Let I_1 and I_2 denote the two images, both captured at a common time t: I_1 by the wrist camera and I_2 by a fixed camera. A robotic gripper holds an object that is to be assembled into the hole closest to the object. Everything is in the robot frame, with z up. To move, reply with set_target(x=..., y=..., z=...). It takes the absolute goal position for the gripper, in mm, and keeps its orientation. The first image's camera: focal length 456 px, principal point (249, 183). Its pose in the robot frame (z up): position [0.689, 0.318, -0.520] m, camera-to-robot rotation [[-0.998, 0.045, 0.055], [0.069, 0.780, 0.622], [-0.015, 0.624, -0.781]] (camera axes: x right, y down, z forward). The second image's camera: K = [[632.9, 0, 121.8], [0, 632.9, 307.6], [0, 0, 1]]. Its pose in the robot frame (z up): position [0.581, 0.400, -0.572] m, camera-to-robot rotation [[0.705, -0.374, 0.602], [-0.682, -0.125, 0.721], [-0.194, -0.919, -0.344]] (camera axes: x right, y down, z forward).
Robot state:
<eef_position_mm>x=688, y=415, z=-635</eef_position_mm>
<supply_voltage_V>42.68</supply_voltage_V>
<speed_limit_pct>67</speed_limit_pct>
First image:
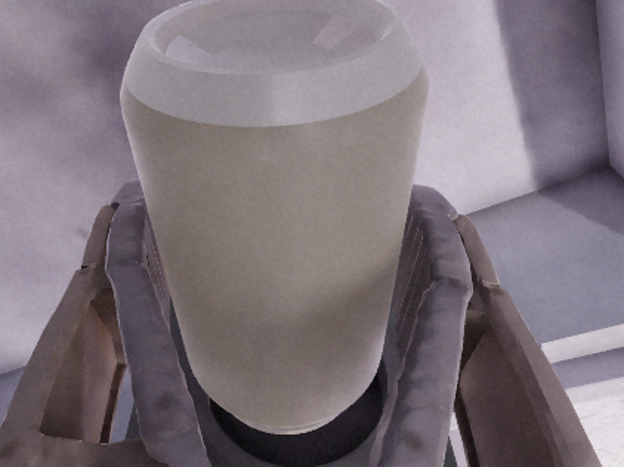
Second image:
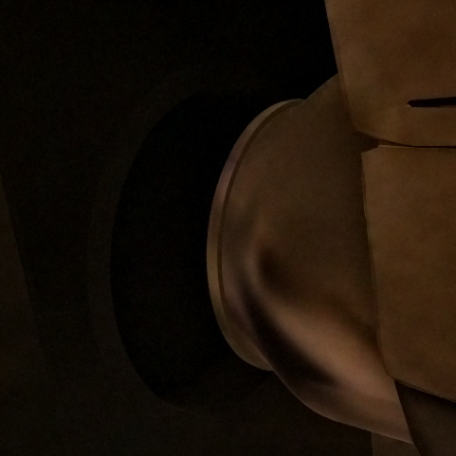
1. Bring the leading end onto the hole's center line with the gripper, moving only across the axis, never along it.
set_target(x=684, y=415, z=-638)
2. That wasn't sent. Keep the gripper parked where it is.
set_target(x=688, y=415, z=-635)
